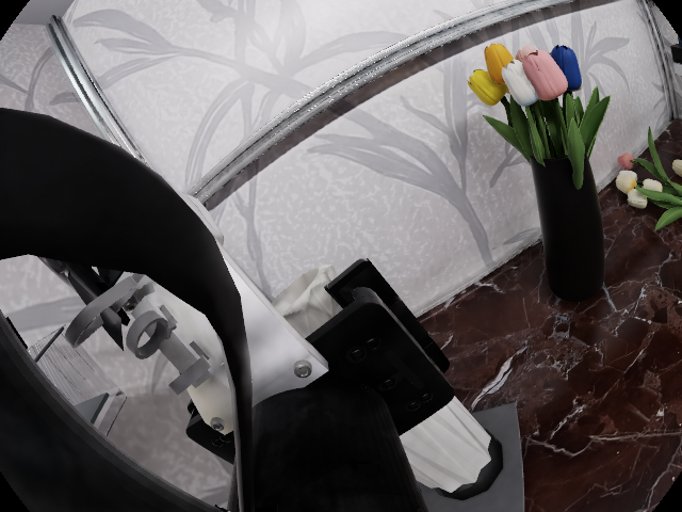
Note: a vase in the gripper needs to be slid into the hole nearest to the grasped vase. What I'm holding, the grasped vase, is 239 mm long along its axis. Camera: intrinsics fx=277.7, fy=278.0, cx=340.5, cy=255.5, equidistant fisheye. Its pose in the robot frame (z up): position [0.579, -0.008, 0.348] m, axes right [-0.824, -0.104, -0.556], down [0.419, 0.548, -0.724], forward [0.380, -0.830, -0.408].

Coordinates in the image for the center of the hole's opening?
(463, 462)
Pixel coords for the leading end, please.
(456, 457)
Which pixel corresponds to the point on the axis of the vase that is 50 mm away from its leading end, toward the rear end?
(434, 439)
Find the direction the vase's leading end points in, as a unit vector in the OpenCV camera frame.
[0.64, 0.74, 0.18]
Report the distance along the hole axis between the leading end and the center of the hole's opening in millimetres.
Unclear from this far: about 0 to 32 mm. A closer look would settle it.
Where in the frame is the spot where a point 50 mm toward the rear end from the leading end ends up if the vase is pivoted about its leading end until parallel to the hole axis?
(442, 446)
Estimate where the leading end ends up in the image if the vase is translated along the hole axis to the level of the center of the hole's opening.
(460, 460)
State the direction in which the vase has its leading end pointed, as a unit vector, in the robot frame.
[-0.15, 0.19, -0.97]
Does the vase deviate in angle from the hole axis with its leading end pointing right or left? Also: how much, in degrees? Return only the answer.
Right, 7°
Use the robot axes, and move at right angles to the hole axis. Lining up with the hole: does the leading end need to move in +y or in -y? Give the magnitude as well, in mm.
+y, 4.0 mm
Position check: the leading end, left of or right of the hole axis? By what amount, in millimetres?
Left, 3.4 mm
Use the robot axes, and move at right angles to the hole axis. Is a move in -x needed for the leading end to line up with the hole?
Yes
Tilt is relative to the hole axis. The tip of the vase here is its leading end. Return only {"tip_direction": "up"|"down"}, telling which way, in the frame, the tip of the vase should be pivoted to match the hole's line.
{"tip_direction": "up"}
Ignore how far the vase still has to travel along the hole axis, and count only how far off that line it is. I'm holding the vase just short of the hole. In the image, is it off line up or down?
up
